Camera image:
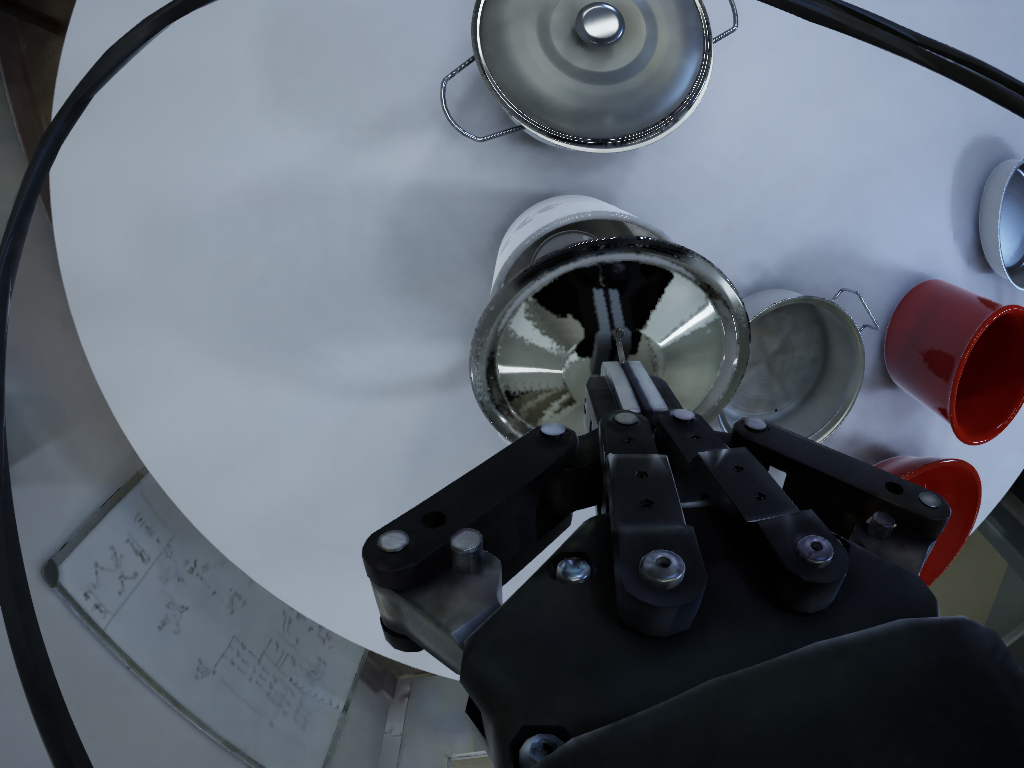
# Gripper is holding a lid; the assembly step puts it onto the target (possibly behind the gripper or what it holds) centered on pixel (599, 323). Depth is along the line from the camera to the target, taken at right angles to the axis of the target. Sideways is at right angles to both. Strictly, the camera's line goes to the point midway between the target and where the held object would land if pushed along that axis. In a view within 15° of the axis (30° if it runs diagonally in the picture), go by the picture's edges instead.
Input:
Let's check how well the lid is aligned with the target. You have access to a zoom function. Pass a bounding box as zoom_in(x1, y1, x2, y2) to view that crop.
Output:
zoom_in(330, 60, 850, 580)
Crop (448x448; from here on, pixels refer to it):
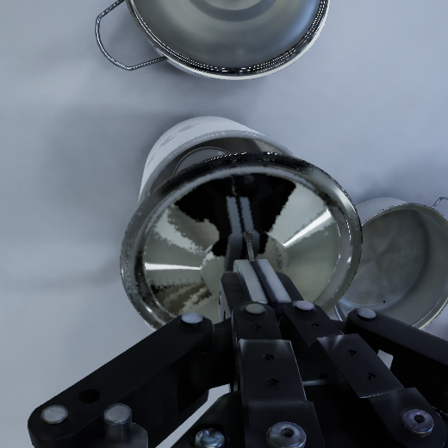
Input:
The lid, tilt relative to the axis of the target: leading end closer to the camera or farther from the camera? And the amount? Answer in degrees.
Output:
14 degrees closer
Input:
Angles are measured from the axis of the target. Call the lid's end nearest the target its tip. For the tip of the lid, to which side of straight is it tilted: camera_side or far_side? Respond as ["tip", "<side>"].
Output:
["tip", "camera_side"]
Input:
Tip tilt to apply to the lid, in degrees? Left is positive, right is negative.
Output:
+7°
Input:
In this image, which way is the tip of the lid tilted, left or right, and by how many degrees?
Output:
Right, 7 degrees
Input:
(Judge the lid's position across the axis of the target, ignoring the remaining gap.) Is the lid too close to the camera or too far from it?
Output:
Too far
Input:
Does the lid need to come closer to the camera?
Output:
Yes.
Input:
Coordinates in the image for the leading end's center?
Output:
[244, 263]
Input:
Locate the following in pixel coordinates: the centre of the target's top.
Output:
[232, 227]
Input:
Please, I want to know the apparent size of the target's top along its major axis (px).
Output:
190
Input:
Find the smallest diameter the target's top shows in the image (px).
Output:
180
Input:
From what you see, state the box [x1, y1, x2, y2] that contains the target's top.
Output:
[135, 130, 323, 312]
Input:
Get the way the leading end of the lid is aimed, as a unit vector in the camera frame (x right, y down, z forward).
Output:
[0.00, -0.64, 0.77]
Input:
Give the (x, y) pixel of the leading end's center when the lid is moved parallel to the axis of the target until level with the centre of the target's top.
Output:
[239, 252]
